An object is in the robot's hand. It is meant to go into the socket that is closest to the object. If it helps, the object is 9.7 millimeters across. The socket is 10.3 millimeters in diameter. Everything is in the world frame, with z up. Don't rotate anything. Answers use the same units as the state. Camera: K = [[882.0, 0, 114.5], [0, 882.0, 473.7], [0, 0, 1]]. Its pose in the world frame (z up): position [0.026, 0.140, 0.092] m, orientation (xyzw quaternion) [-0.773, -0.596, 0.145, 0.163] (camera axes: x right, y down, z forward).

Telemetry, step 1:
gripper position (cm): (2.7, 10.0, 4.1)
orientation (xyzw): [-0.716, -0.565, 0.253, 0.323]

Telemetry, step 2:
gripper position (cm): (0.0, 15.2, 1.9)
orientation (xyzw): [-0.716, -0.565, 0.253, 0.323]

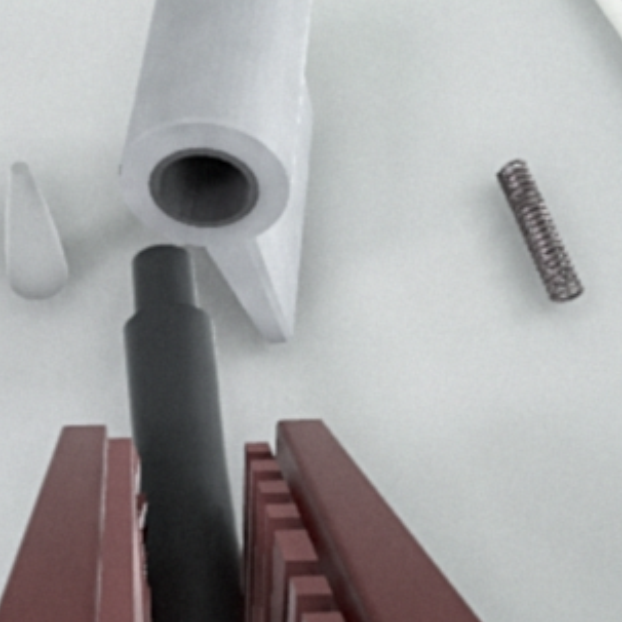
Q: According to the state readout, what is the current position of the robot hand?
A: (0.0, 15.2, 1.9)
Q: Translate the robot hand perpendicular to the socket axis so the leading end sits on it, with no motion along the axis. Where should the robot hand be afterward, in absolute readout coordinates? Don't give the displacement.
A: (0.1, 15.5, 2.2)
